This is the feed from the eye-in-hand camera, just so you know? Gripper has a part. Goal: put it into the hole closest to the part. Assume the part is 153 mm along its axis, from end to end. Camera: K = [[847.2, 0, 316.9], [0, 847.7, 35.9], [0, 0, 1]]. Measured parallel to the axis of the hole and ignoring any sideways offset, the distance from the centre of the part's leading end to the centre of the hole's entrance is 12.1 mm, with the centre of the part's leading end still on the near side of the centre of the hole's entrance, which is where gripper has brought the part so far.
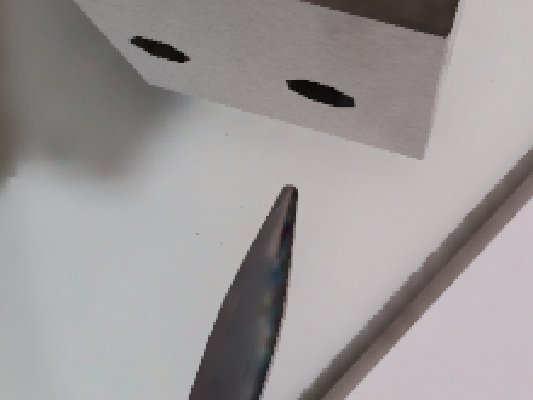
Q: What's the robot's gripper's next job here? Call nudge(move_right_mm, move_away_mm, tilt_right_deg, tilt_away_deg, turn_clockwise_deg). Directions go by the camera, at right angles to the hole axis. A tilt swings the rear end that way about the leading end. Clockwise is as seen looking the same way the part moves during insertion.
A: nudge(0.0, 3.5, 0, -2, 0)
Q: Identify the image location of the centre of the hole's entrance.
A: (320, 93)
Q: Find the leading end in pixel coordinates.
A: (292, 185)
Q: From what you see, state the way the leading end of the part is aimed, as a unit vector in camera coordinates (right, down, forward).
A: [0.29, -0.92, 0.27]
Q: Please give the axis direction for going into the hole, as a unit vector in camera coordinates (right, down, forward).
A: [0.29, -0.91, 0.31]
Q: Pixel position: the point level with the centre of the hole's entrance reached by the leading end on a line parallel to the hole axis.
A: (322, 86)
